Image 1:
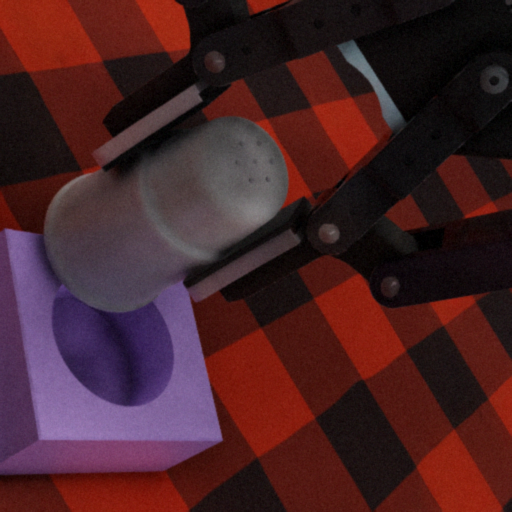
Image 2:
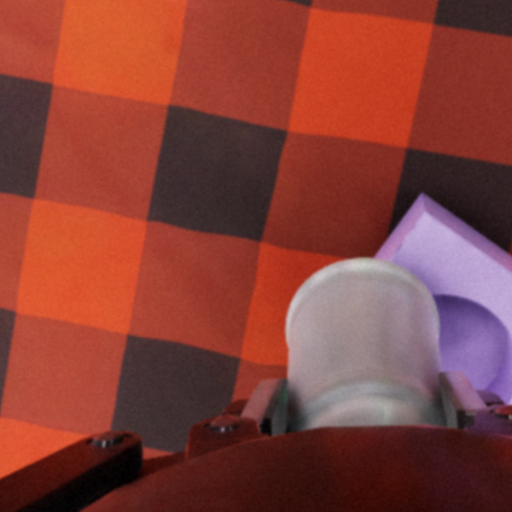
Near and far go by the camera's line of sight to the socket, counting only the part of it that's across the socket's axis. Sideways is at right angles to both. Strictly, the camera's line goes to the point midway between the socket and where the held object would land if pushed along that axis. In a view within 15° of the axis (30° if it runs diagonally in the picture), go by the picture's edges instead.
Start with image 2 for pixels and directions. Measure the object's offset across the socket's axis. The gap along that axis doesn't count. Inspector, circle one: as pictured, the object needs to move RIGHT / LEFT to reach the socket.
Right
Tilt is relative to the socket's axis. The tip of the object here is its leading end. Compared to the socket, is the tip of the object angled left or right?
Left.
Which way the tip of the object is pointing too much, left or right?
It points too much to the left.
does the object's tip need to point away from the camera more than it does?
yes
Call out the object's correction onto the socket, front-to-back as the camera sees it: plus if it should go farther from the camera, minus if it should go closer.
+15.2 mm
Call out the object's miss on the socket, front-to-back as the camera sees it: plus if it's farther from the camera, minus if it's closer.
-15.2 mm
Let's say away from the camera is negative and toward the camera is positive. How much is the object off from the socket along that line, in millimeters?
+15.2 mm
